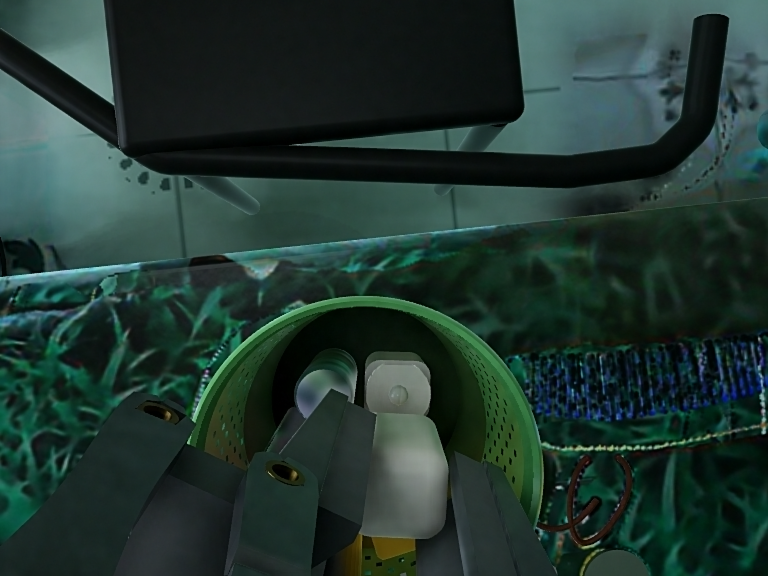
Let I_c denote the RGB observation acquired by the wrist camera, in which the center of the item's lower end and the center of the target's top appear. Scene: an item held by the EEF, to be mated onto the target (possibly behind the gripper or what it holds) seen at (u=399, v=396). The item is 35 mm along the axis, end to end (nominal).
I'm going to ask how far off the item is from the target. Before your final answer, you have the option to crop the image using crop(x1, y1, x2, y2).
crop(300, 300, 480, 480)
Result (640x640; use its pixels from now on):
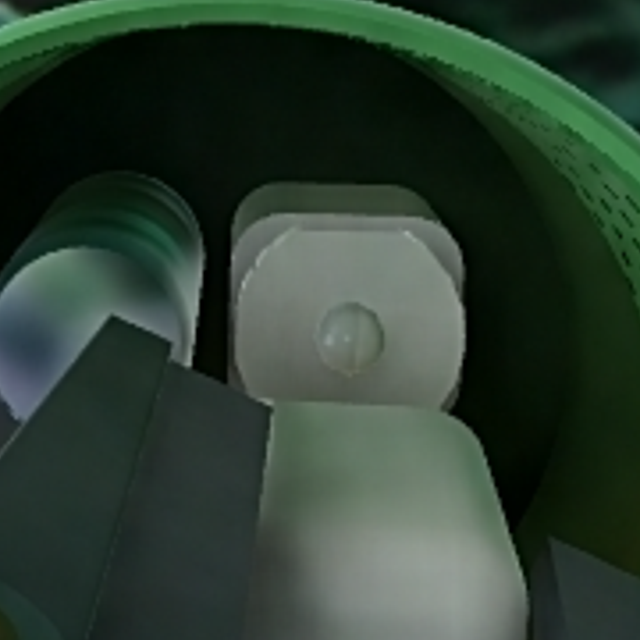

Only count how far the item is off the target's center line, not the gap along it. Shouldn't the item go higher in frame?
Yes

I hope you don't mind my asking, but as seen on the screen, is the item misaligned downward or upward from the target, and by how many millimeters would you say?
Downward, 9.1 mm

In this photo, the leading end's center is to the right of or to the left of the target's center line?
Left

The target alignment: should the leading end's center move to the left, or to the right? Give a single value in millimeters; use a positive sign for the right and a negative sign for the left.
+2.4

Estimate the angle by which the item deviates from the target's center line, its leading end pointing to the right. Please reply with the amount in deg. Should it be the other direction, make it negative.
+1

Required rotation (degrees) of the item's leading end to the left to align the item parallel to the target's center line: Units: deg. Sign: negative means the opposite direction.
+1

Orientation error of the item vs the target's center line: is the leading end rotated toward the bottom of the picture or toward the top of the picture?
Up

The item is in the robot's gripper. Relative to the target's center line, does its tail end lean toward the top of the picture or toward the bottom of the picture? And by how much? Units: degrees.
Down, 2°
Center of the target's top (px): [352, 344]
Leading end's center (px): [338, 536]
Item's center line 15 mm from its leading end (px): [342, 597]
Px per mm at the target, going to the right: 11.5
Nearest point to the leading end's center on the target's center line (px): [370, 413]
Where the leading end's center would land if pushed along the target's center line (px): [324, 449]
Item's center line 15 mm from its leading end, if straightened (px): [347, 590]
